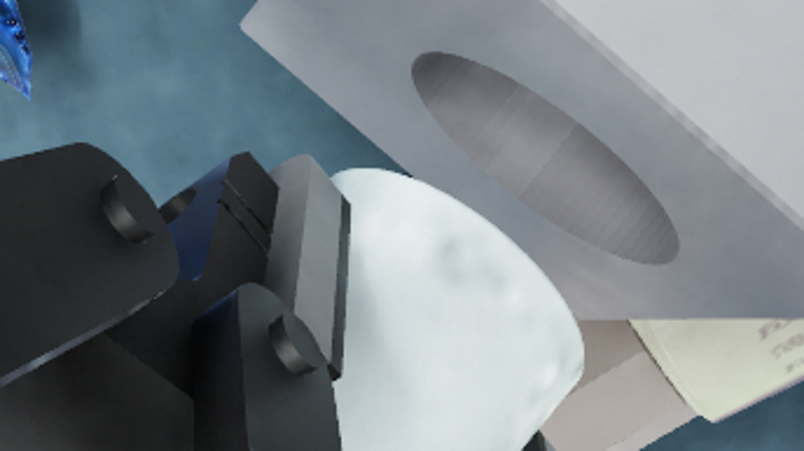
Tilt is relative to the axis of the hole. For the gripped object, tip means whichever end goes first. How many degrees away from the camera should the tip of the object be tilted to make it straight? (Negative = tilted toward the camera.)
-13.6°
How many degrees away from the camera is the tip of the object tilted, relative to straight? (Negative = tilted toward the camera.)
13.6°
